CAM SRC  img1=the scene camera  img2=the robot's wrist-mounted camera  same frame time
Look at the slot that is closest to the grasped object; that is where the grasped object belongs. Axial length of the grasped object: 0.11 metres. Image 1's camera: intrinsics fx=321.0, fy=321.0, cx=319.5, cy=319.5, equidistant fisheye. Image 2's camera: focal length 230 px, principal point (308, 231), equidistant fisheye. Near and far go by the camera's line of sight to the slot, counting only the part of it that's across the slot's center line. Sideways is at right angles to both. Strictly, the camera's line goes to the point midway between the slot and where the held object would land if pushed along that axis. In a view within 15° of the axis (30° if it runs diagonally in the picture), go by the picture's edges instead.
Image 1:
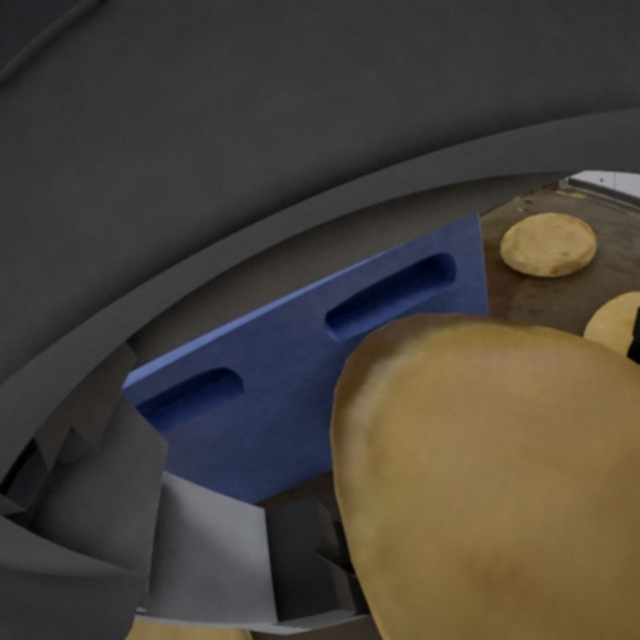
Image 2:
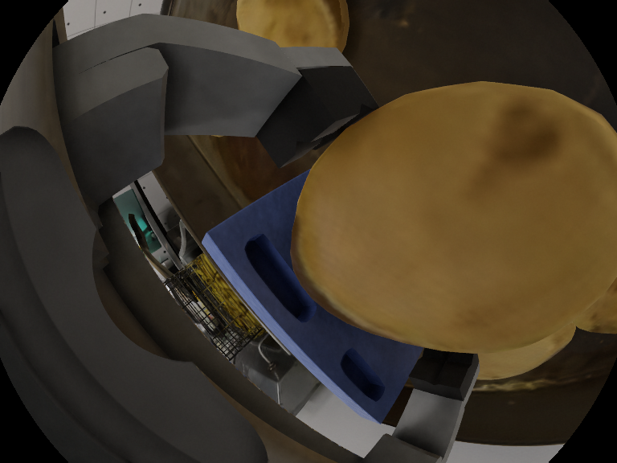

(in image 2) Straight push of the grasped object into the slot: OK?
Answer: Not yet. Swing the grasped object's tail end 5° away from the viewer, pivoting on its leading end. Shift the grasped object 4.8 mm toward the top of the picture and 10.3 mm toward the viewer. Then guide it straight in.
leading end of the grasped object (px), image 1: (380, 334)
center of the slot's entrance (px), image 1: (395, 294)
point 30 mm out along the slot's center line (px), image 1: (458, 351)
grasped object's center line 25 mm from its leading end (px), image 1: (431, 382)
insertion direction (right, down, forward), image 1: [-0.29, -0.47, 0.83]
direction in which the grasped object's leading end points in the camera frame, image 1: [-0.32, -0.40, 0.86]
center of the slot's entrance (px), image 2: (281, 280)
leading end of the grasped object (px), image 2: (309, 286)
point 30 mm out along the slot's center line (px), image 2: (321, 271)
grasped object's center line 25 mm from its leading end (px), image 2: (342, 281)
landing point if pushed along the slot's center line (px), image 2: (303, 287)
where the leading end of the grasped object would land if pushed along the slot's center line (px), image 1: (373, 325)
